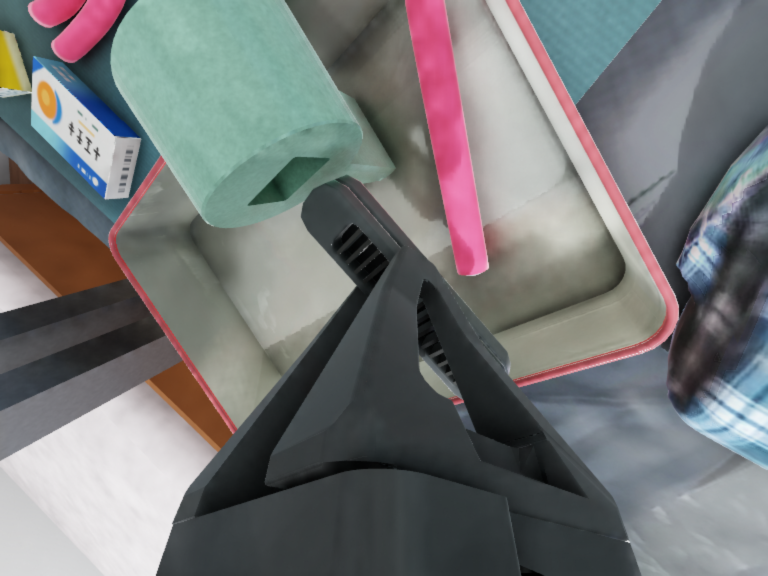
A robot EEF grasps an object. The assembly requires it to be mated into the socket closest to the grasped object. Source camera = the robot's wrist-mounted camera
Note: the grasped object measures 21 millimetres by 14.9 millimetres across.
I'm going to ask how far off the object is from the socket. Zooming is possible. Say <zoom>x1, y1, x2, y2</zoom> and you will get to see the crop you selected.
<zoom>170, 30, 500, 360</zoom>
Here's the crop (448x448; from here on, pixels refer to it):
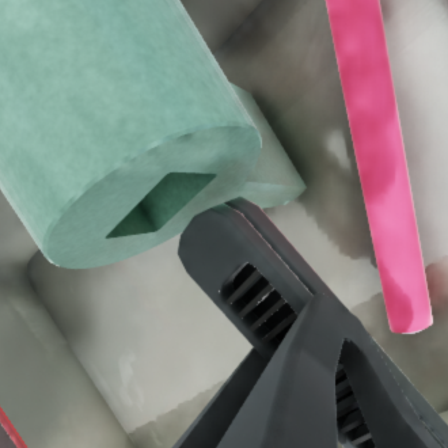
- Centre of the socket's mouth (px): (162, 205)
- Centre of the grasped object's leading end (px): (203, 218)
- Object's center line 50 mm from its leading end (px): (332, 365)
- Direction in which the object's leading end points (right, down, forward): [-0.66, -0.75, -0.09]
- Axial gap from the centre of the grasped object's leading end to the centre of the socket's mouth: 6.6 mm
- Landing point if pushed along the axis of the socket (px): (189, 195)
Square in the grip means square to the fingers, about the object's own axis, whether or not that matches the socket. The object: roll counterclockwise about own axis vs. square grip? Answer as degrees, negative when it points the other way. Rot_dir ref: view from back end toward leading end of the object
4.0
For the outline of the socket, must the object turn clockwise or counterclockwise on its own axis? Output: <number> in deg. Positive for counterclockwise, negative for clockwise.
-8.1
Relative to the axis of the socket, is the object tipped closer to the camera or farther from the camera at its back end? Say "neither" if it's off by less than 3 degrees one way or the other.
neither
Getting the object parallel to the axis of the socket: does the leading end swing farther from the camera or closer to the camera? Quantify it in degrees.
Farther, 0.4 degrees
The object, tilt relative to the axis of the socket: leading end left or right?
Left
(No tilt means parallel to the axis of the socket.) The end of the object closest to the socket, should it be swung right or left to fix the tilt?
It should be swung right.
